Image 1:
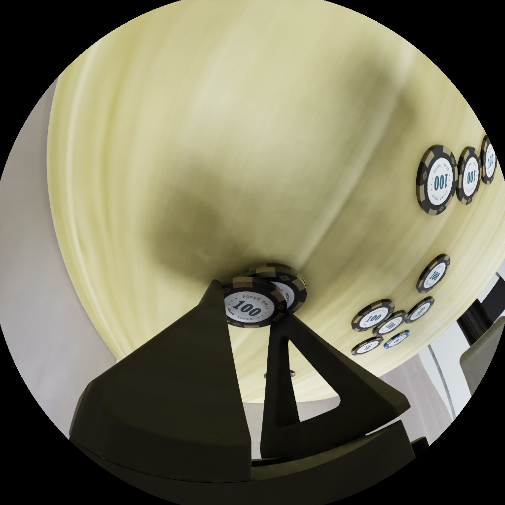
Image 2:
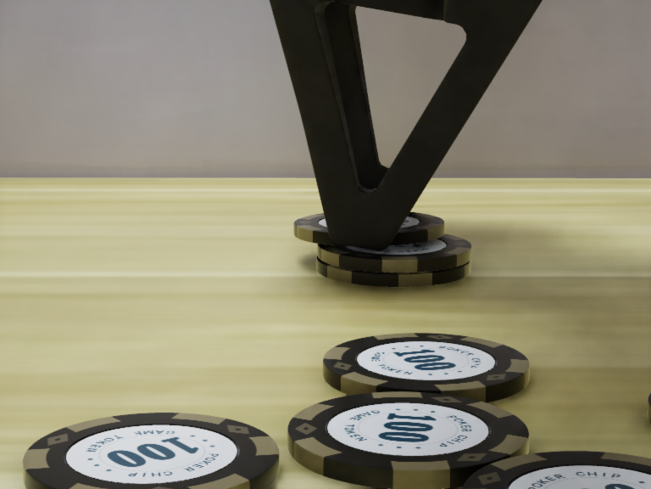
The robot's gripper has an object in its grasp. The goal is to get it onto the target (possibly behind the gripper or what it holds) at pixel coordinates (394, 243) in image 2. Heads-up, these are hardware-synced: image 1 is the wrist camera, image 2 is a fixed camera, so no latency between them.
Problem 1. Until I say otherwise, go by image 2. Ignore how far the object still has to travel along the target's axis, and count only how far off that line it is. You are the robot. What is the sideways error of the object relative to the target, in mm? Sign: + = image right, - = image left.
-6.7 mm
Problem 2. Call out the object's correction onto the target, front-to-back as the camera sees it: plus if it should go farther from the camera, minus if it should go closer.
-8.8 mm
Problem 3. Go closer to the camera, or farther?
Closer.
